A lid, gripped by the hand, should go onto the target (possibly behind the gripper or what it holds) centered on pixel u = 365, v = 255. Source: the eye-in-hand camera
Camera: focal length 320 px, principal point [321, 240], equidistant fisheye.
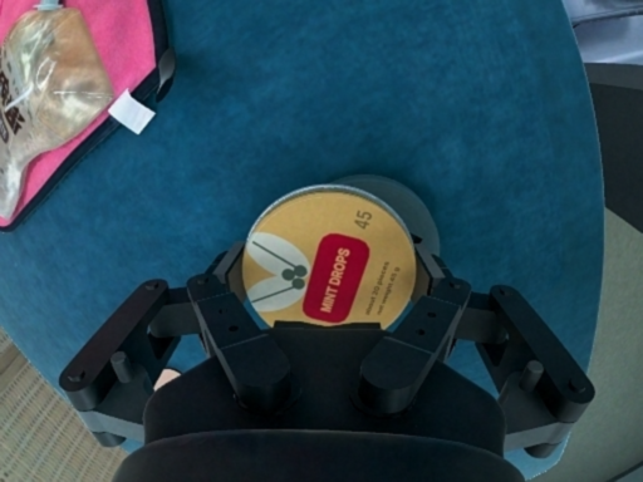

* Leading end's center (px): [329, 270]
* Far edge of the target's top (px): [358, 313]
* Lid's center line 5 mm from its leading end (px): [329, 275]
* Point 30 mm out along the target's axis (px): [365, 292]
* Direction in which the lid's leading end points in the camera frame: [0.03, -0.36, 0.93]
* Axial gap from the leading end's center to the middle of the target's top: 0.0153 m
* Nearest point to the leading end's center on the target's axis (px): [365, 272]
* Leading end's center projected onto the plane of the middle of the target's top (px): [331, 253]
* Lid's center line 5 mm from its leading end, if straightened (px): [328, 276]

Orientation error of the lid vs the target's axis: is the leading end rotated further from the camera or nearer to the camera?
Further

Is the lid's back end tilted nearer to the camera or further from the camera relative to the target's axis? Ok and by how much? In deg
7 degrees nearer

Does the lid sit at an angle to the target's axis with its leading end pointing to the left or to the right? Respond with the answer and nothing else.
Left

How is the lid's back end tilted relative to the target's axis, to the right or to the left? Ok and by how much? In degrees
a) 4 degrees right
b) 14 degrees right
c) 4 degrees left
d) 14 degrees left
a
